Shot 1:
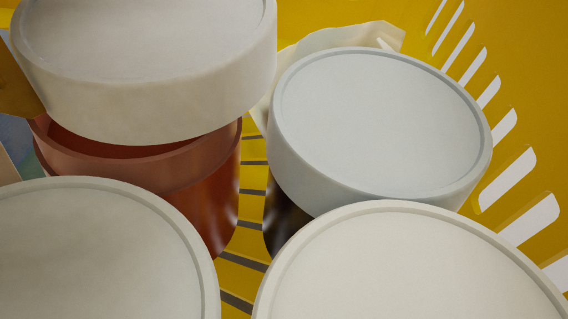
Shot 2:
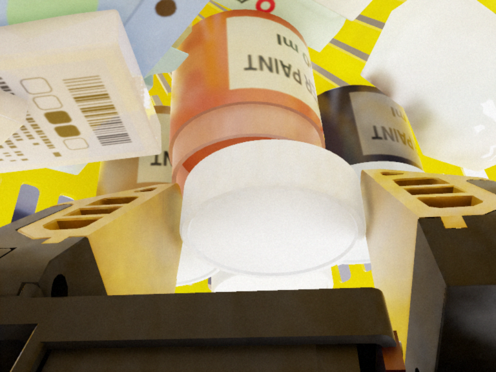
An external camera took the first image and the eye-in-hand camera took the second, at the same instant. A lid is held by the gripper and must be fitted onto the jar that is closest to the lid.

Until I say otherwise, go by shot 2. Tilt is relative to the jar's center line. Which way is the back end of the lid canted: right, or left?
It's canted left.

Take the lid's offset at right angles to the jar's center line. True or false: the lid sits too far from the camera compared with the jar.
True

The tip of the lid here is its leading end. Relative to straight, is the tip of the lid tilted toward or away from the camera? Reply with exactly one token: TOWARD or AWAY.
AWAY

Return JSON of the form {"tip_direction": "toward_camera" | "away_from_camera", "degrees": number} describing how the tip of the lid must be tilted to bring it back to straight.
{"tip_direction": "toward_camera", "degrees": 3}

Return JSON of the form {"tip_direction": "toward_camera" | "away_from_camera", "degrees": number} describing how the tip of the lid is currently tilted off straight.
{"tip_direction": "away_from_camera", "degrees": 3}

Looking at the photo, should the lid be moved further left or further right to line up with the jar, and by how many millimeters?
Further left, 7 mm

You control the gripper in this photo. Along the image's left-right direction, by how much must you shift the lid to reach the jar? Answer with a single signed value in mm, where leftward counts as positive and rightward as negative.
+7 mm

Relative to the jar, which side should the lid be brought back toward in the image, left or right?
Left
